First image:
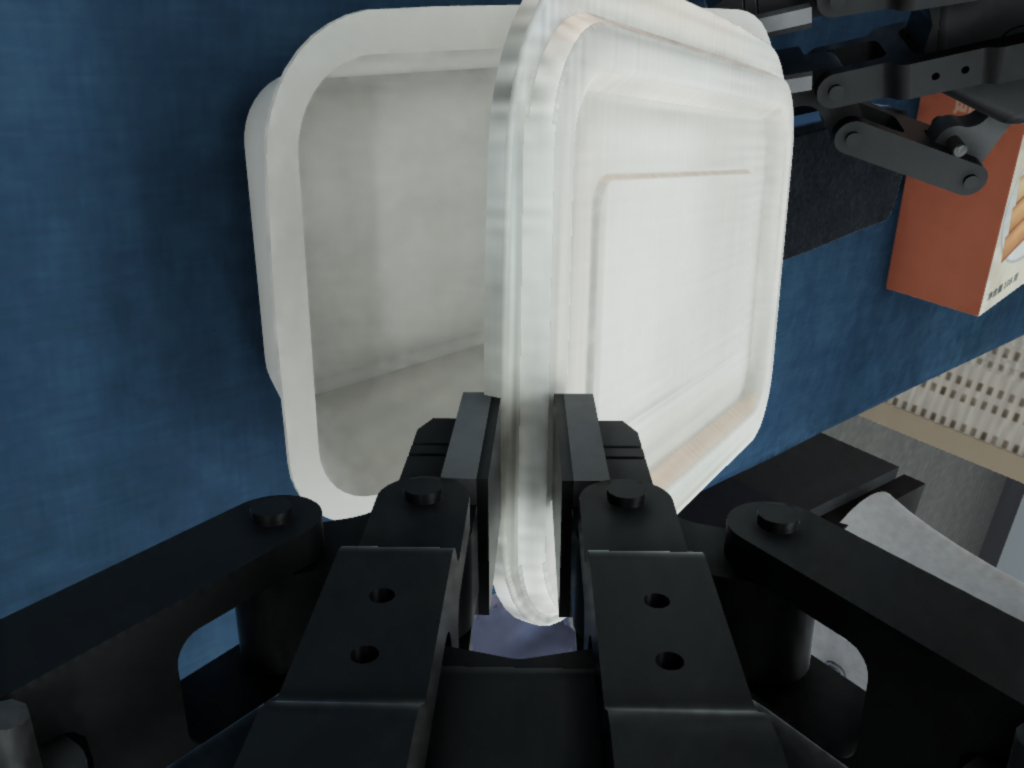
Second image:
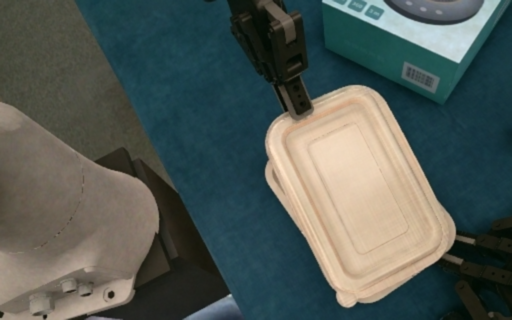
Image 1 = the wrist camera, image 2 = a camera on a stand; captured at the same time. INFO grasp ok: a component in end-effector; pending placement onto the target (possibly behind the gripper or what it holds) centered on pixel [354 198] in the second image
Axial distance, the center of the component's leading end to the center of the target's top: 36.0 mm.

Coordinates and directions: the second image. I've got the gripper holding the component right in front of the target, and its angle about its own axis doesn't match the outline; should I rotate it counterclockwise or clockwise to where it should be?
Rotate it 8° counterclockwise.
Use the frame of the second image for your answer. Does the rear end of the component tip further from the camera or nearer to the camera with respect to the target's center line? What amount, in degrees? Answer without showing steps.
10° nearer
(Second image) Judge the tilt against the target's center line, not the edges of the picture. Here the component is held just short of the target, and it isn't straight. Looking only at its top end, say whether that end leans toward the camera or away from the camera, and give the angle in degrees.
Toward the camera, 10°
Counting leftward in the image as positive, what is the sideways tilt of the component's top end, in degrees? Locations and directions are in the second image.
-17°
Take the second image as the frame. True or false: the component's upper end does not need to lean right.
true
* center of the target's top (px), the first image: (569,249)
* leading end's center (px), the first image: (672,282)
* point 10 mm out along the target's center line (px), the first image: (595,259)
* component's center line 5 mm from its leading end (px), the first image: (691,284)
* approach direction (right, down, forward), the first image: [-0.67, -0.36, 0.65]
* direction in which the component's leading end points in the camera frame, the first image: [-0.87, -0.14, 0.47]
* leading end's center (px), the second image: (356,187)
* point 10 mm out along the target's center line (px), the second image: (354,195)
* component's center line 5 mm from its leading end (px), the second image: (358,186)
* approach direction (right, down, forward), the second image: [0.18, 0.37, 0.91]
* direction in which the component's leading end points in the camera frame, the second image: [-0.10, 0.19, 0.98]
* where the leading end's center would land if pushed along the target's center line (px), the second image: (356,198)
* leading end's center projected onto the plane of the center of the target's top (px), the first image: (572,246)
